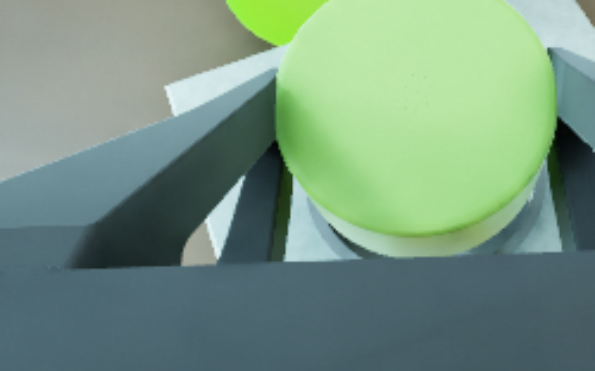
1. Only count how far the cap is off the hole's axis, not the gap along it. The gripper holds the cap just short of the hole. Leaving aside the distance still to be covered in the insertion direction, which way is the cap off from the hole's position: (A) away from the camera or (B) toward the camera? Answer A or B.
B
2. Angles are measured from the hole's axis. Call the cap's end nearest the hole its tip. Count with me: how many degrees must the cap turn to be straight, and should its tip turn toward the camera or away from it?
11 degrees, toward the camera.
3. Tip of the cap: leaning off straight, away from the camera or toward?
Away
